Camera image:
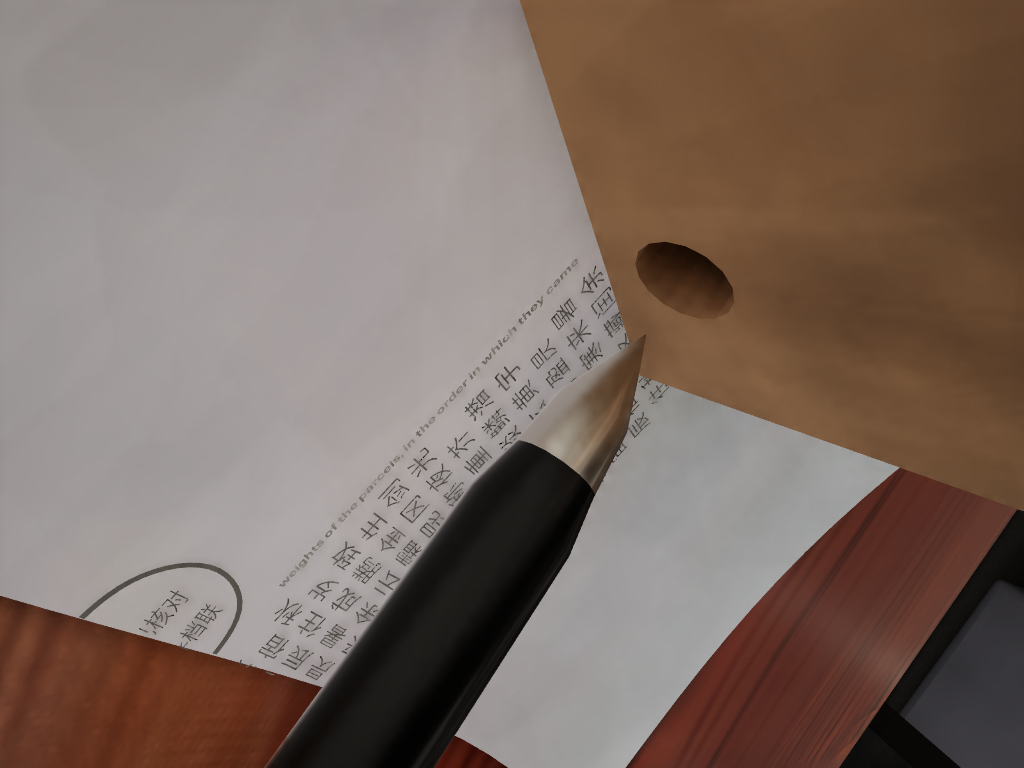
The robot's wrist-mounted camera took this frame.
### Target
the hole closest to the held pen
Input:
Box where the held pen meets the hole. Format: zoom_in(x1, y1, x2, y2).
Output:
zoom_in(330, 100, 830, 600)
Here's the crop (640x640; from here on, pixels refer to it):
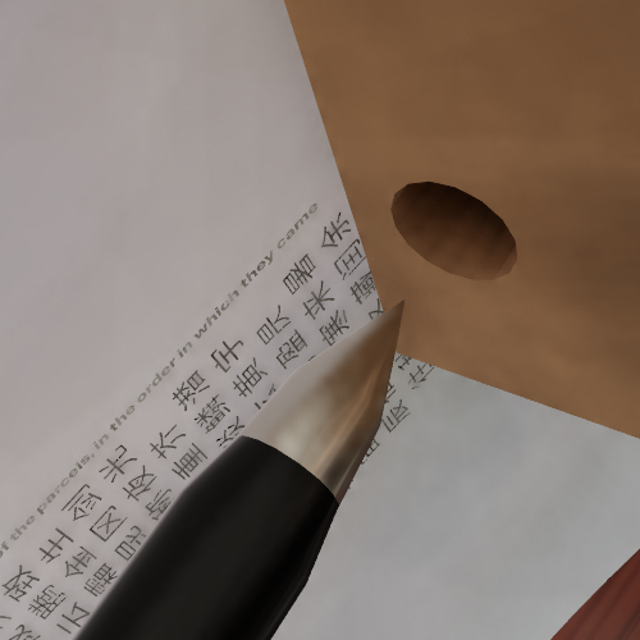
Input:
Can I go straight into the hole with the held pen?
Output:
Yes. It's lined up and straight, so guide it straight in.
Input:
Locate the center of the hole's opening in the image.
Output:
[452, 233]
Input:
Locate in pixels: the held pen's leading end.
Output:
[404, 299]
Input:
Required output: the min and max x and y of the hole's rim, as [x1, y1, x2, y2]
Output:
[390, 182, 517, 279]
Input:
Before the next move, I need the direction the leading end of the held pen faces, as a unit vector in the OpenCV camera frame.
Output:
[0.57, -0.77, 0.30]
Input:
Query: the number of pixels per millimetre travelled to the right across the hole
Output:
14.2
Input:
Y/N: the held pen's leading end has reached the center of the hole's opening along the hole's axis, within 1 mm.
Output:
no
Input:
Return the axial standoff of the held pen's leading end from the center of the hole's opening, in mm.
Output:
6 mm
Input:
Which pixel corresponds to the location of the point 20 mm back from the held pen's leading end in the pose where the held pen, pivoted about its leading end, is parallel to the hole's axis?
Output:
[245, 538]
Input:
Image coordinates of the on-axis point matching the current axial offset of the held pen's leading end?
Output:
[408, 298]
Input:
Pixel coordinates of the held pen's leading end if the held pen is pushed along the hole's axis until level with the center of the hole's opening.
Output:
[448, 234]
